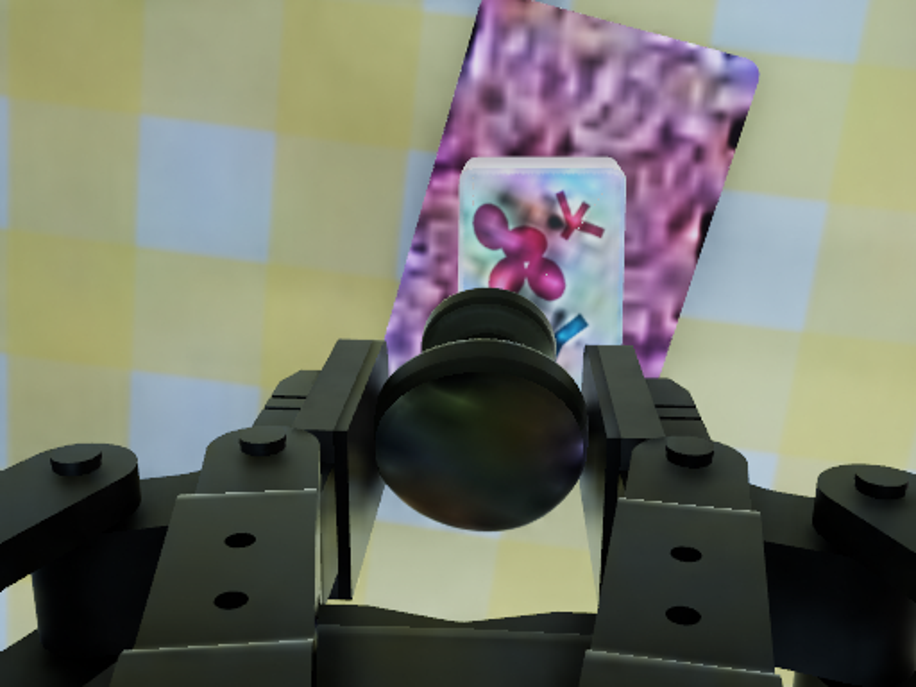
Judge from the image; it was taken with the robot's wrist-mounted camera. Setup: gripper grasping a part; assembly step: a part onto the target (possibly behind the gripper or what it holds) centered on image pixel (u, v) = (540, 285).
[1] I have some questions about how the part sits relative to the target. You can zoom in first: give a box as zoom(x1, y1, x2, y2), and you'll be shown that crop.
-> zoom(270, 40, 710, 480)
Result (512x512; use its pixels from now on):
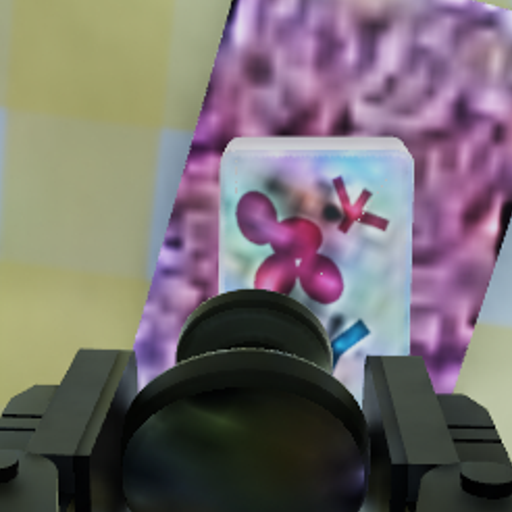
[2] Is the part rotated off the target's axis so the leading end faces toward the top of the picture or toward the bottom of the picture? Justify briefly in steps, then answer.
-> Leading end at [254, 351]
20 mm back along its center line: [249, 445]
If it were straight, that would be at [249, 396]
The difference has a component of 51.6 px toward the bottom of the picture
At about 7.85 px/mm, that's 51.6 / 7.85 = 6.6 mm
Its rear end leans asin(6.6 / 20) = 19° that way, so its leading end points toward the top of the picture
So: up
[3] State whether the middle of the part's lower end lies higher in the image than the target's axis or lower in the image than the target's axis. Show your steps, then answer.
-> Leading end at [254, 351], target at [314, 286]
Gap along the axis ≈ 31.2 mm
Pushed straight on, it lands at [261, 298]
Its miss has a component of 12.9 px toward the bottom of the picture
Scale that way ≈ 6.18 px/mm
Offset = 12.9 / 6.18 = 2.1 mm
So: lower
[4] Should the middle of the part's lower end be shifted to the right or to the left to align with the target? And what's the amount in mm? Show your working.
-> Leading end at [254, 351], target at [314, 286]
Gap along the axis ≈ 31.2 mm
Pushed straight on, it lands at [261, 298]
Its miss has a component of 52.6 px to the left
Scale that way ≈ 6.35 px/mm
Offset = 52.6 / 6.35 = 8.3 mm
So: right, 8.3 mm
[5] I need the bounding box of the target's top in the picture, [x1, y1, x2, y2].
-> [217, 151, 415, 415]
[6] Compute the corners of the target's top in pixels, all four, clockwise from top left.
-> [217, 151], [415, 151], [406, 415], [219, 413]
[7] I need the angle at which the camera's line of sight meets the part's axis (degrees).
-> 35 deg
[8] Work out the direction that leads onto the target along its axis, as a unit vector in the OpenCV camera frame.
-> [0.06, -0.27, 0.96]
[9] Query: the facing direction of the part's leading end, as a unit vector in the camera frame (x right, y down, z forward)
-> [0.05, -0.57, 0.82]
